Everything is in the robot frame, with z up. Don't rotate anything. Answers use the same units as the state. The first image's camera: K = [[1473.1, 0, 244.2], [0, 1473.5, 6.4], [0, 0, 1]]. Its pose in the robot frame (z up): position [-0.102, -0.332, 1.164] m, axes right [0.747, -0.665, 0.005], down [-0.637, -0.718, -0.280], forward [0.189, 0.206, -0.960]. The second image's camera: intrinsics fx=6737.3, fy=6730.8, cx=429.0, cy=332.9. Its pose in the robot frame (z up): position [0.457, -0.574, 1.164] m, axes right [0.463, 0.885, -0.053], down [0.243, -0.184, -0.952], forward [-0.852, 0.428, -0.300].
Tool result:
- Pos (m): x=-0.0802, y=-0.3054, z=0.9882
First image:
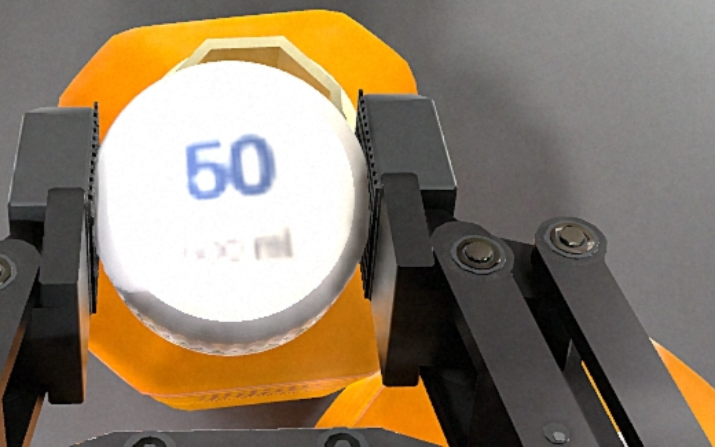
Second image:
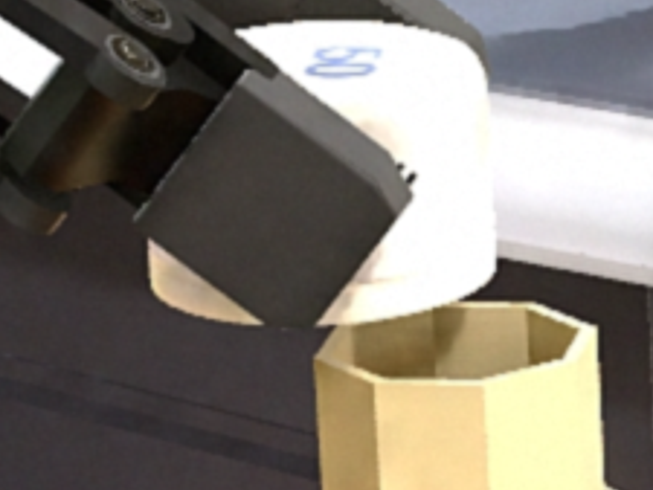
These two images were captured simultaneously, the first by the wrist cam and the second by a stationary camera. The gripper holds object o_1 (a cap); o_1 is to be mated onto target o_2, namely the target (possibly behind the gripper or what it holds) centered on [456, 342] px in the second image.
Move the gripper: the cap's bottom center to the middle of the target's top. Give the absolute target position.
x=-0.0696, y=-0.2973, z=0.9826
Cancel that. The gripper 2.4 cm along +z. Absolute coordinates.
x=-0.0802, y=-0.3054, z=1.0122
